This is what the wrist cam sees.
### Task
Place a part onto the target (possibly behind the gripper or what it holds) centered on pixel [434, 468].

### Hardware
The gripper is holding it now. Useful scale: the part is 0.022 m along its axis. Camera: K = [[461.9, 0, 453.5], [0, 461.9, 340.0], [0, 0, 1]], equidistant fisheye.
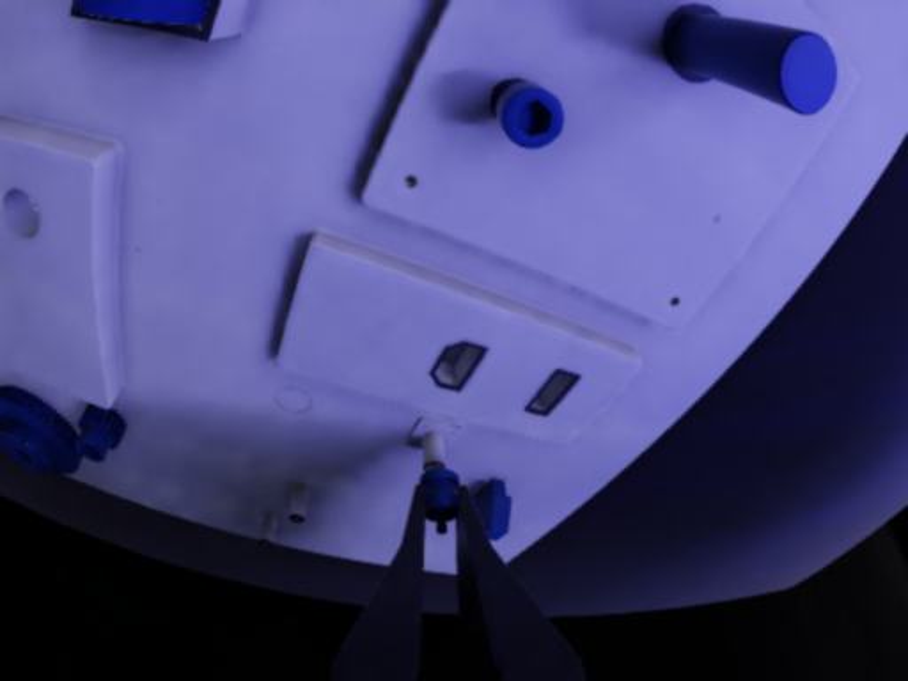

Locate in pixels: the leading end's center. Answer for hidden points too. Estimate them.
(439, 478)
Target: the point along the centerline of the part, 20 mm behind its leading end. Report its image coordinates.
(440, 527)
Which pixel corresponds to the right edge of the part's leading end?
(459, 478)
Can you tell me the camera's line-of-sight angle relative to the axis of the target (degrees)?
56 degrees
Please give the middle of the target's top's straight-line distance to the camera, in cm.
17.8 cm
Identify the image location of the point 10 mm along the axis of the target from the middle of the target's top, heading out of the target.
(435, 490)
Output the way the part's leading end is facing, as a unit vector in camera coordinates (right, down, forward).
[-0.05, -0.64, 0.77]
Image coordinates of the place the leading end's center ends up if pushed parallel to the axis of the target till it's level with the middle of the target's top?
(438, 462)
